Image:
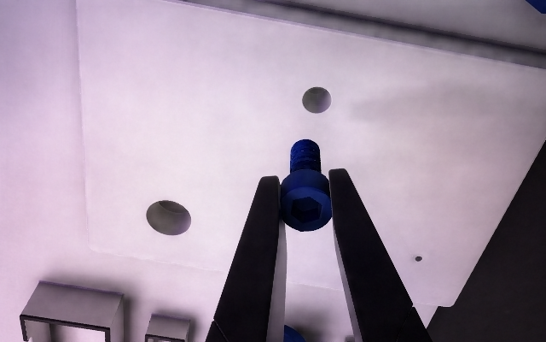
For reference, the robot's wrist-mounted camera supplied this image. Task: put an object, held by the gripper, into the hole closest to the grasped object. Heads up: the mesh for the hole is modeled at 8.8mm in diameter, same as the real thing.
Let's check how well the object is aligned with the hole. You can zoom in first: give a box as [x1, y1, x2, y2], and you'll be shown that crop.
[200, 70, 390, 260]
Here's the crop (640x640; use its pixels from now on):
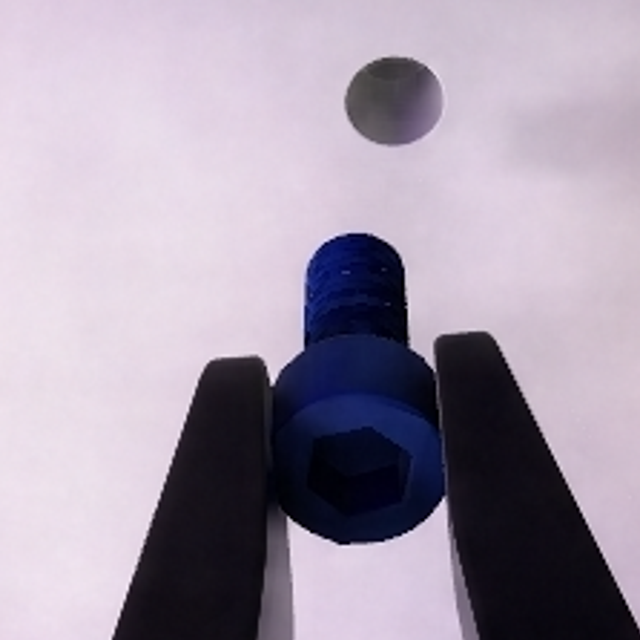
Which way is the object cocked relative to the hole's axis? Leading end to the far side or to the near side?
far side
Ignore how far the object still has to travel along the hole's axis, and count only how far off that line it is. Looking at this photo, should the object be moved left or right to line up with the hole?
It should be moved right.
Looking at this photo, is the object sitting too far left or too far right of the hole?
It's sitting too far left.
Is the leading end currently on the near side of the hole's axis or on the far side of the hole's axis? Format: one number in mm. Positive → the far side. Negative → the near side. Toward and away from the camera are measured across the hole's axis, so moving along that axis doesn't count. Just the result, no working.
2
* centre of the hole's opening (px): [394, 102]
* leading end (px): [355, 273]
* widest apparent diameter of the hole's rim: 96 px
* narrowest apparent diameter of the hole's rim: 86 px
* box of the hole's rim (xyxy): [346, 58, 442, 145]
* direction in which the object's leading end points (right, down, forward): [0.05, -0.51, 0.86]
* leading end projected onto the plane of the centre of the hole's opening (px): [355, 127]
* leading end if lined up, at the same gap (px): [400, 246]
